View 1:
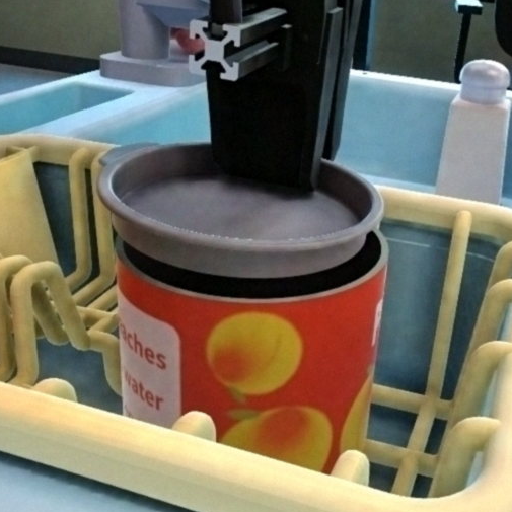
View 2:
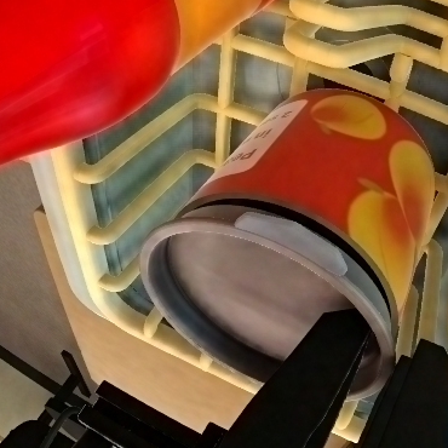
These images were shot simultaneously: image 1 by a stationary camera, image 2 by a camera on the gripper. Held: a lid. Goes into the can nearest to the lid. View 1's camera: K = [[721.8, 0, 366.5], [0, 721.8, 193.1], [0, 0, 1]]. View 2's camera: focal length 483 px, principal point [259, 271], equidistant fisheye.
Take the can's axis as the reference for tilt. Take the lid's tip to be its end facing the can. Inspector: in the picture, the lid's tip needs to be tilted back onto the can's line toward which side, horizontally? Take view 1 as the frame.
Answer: Right
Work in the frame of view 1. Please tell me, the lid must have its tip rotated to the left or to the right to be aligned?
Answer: To the right.
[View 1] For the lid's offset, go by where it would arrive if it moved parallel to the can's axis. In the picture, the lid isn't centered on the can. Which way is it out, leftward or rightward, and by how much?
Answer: Leftward, 3.1 mm
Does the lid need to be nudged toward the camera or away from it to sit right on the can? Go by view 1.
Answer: Toward it
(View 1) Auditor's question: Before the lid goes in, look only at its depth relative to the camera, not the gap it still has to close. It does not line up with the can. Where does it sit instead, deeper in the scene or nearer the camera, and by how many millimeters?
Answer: Deeper in the scene, 2.1 mm
